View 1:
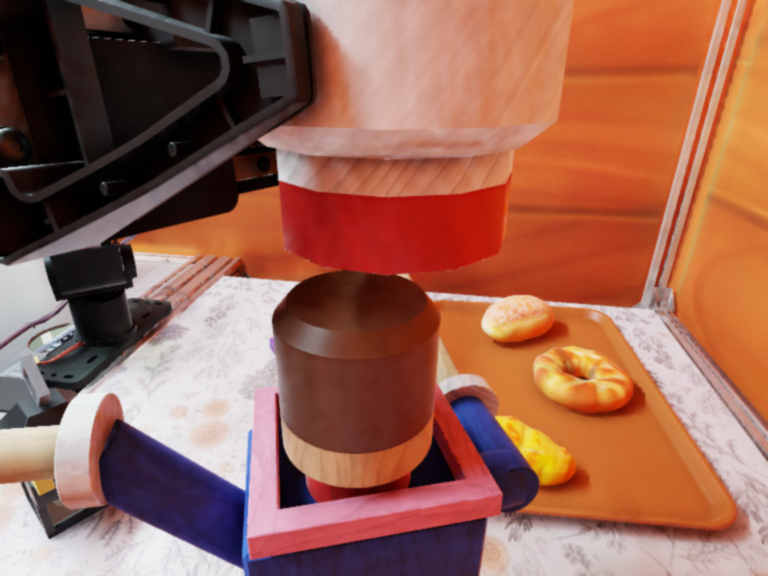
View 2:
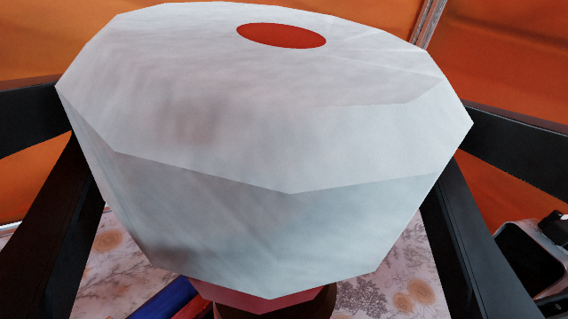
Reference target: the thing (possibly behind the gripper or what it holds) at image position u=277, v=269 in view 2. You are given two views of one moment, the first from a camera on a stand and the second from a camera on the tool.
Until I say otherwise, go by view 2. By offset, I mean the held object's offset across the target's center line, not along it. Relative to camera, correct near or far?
Near
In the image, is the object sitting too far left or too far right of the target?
Left
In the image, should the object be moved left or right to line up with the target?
Right
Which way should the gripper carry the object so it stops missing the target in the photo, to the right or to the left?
It should carry it to the right.
